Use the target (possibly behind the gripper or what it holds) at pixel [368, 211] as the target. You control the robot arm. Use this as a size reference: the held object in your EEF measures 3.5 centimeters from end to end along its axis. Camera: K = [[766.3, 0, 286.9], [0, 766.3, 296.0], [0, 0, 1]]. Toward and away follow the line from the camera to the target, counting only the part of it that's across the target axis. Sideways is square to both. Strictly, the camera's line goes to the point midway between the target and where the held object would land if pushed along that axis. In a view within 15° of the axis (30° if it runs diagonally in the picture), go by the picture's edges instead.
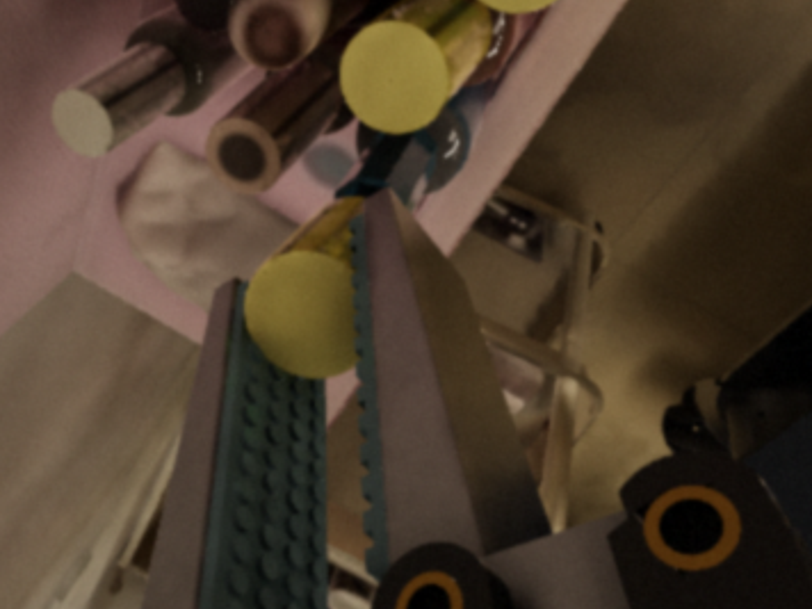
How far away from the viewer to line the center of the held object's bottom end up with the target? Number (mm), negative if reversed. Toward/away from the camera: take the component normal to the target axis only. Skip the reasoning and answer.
1.8
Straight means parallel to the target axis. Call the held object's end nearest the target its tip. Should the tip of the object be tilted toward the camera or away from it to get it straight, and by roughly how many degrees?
Toward the camera, 14°
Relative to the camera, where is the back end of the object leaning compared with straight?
Toward the camera
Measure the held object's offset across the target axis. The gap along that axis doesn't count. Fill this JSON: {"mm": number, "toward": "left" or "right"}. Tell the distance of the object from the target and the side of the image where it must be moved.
{"mm": 1.7, "toward": "left"}
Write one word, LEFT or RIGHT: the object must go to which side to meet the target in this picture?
LEFT
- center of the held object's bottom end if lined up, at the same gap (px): (344, 252)
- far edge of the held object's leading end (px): (329, 294)
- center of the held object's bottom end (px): (356, 250)
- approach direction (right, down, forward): [0.35, -0.53, 0.77]
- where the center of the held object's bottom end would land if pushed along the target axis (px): (379, 209)
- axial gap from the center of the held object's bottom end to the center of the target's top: 17.2 mm
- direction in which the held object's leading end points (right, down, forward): [0.28, -0.33, 0.90]
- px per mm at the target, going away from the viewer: 4.2
